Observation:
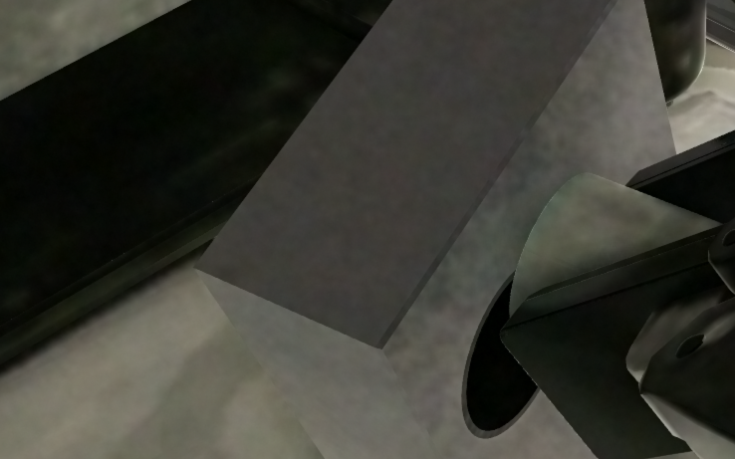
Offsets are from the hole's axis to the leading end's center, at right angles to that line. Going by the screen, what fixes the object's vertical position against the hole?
Bring it lower

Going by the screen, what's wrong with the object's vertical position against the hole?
It's high

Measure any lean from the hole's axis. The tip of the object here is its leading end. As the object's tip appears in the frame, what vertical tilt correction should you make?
Tip tilted down

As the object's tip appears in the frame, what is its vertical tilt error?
Tip tilted up

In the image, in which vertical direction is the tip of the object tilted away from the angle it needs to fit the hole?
Up

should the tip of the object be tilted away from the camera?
yes

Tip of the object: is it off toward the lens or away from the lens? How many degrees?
Toward the lens, 4°

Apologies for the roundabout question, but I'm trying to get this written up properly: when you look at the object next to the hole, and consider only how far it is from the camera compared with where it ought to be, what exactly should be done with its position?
Move it farther from the camera

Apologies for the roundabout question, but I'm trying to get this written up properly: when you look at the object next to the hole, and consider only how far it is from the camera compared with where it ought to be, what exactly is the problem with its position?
It's too close to the camera
